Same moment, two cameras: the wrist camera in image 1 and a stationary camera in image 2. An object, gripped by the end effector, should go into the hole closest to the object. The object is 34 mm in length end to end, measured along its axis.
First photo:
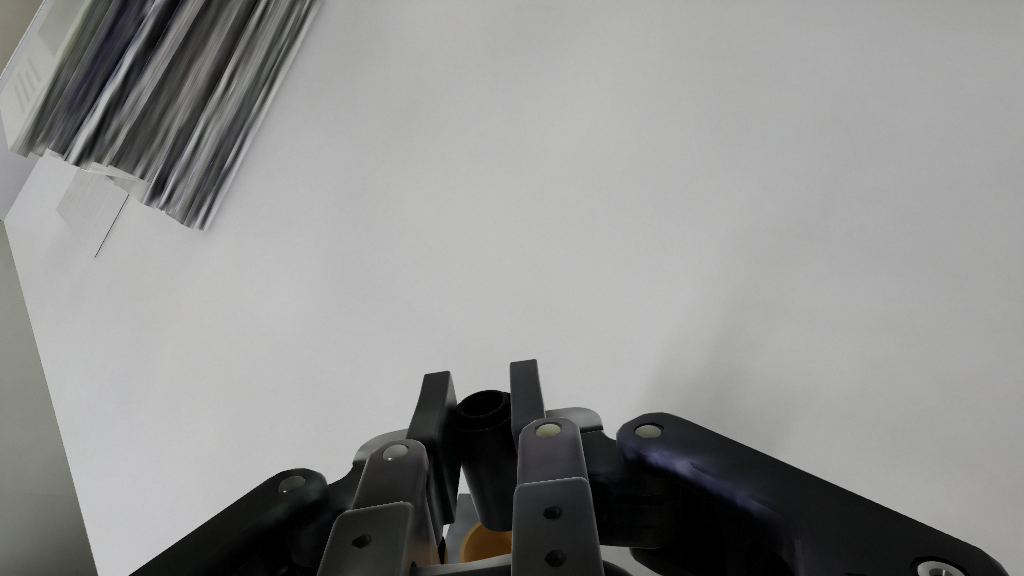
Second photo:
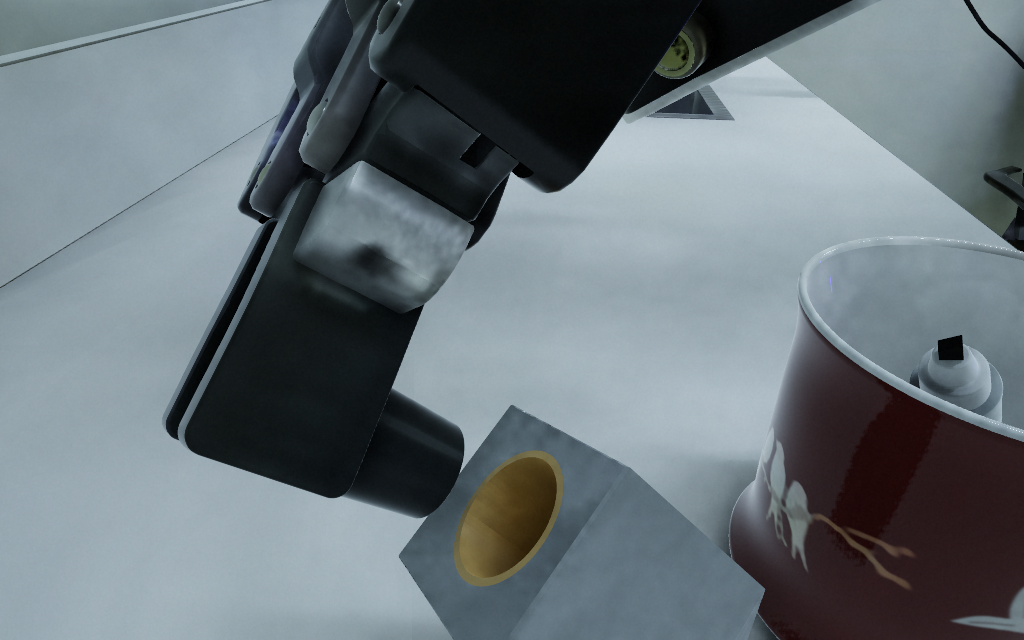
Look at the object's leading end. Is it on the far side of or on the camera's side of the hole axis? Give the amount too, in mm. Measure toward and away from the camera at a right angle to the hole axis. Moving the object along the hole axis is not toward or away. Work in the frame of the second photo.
Far side, 4 mm

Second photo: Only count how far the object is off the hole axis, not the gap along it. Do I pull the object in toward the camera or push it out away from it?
Pull it in toward the camera, 4 mm.

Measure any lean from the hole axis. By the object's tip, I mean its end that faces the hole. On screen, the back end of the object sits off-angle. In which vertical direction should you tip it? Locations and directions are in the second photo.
Up

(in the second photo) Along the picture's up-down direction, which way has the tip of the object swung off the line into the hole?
Upward

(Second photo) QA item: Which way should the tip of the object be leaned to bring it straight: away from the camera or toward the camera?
The tip should be leaned 2° toward the camera.

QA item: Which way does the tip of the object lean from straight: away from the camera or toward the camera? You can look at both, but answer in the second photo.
The tip leans 2° away from the camera.
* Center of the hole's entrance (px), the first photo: (501, 548)
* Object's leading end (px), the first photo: (508, 511)
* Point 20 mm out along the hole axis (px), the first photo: (487, 499)
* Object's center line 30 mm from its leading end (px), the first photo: (485, 415)
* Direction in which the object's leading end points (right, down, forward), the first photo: [0.19, 0.94, 0.30]
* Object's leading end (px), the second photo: (434, 469)
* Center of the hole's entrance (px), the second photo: (506, 514)
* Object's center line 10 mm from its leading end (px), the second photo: (385, 449)
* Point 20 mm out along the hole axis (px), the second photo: (423, 453)
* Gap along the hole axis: 14 mm
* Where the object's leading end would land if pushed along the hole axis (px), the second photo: (490, 510)
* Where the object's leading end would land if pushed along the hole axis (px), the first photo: (517, 544)
